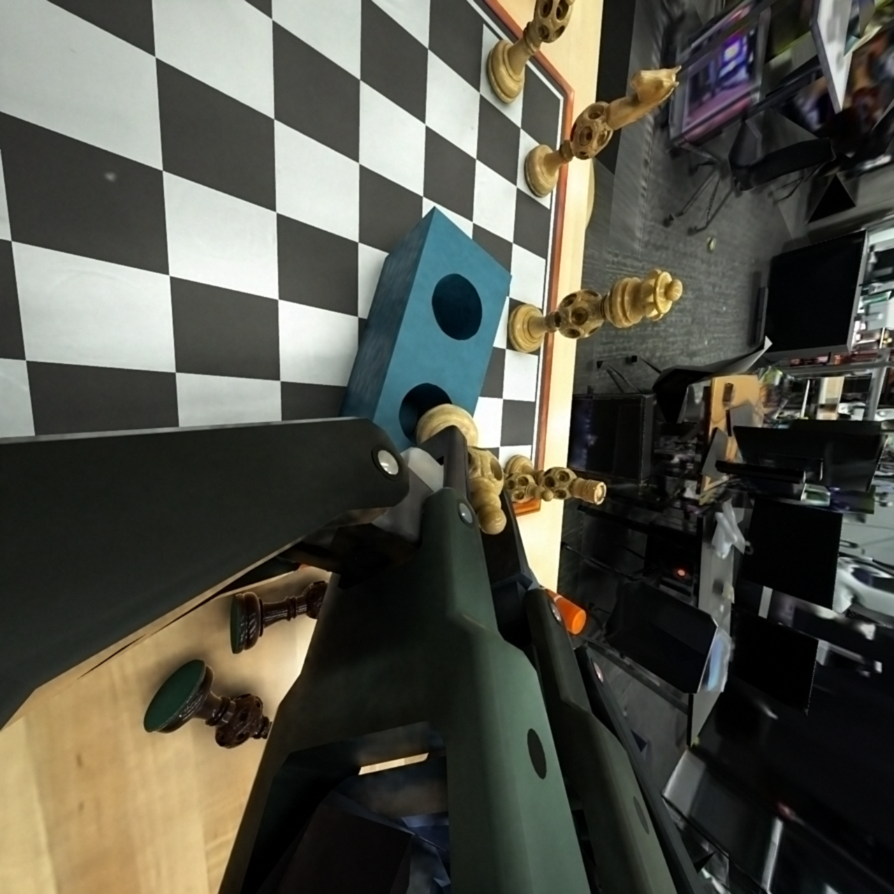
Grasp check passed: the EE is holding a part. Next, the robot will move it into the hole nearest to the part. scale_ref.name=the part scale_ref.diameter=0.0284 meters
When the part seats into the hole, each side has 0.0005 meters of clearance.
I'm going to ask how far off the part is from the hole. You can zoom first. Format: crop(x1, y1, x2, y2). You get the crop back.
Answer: crop(310, 310, 610, 610)
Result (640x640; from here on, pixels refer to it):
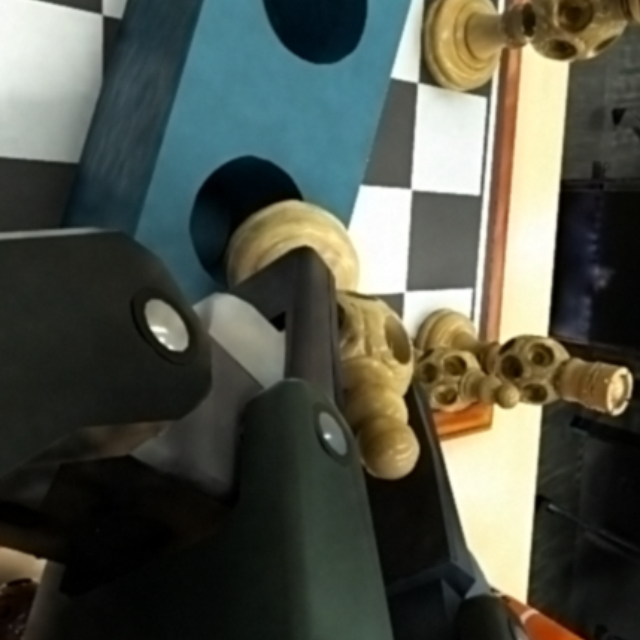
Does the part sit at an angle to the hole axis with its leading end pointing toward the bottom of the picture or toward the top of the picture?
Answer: up
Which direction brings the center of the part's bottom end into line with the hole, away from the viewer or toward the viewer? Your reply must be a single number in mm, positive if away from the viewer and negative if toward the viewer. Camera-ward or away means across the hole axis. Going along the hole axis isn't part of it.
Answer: -5.6
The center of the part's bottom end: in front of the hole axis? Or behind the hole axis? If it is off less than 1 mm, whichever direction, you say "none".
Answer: behind
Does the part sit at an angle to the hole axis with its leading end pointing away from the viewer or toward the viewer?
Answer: away
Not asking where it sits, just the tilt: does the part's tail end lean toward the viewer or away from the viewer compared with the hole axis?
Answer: toward
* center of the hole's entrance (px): (251, 225)
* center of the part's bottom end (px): (288, 265)
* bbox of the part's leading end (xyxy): [222, 199, 353, 324]
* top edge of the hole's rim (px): (259, 156)
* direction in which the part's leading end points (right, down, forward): [-0.18, -0.37, 0.91]
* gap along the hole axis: 7.6 mm
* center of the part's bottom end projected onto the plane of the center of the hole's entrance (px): (269, 262)
